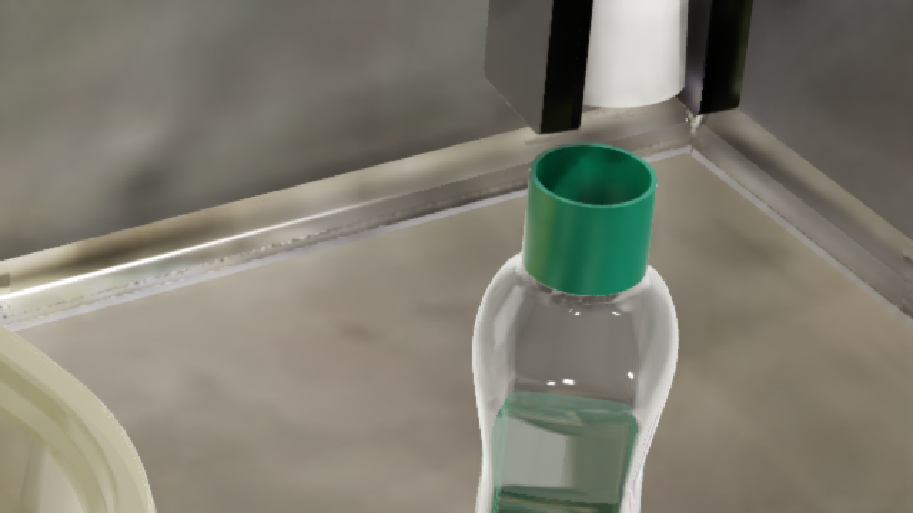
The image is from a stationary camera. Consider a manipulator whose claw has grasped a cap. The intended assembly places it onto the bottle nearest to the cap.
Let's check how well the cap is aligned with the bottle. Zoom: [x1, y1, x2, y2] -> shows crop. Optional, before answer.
[340, 0, 750, 410]
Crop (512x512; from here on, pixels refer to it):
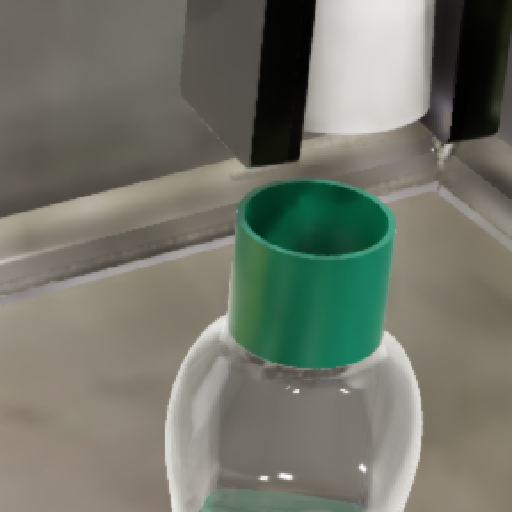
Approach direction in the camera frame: [-0.07, 0.85, 0.52]
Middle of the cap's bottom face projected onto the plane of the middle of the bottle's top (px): (324, 231)
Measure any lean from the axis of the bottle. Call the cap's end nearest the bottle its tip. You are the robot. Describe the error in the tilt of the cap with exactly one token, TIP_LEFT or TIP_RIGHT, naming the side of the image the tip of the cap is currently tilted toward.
TIP_RIGHT
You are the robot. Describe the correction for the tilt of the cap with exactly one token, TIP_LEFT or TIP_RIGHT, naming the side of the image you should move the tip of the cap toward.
TIP_LEFT
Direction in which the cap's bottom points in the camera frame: [-0.02, 0.91, 0.42]
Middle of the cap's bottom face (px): (338, 99)
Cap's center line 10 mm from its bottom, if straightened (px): (346, 28)
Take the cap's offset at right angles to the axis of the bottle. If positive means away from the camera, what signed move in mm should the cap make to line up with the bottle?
+3.1 mm
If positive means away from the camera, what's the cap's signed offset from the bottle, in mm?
-3.1 mm
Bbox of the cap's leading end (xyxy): [246, 65, 430, 135]
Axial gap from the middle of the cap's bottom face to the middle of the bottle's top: 19.0 mm
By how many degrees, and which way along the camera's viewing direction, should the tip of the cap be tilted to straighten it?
6° away from the camera
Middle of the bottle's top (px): (316, 218)
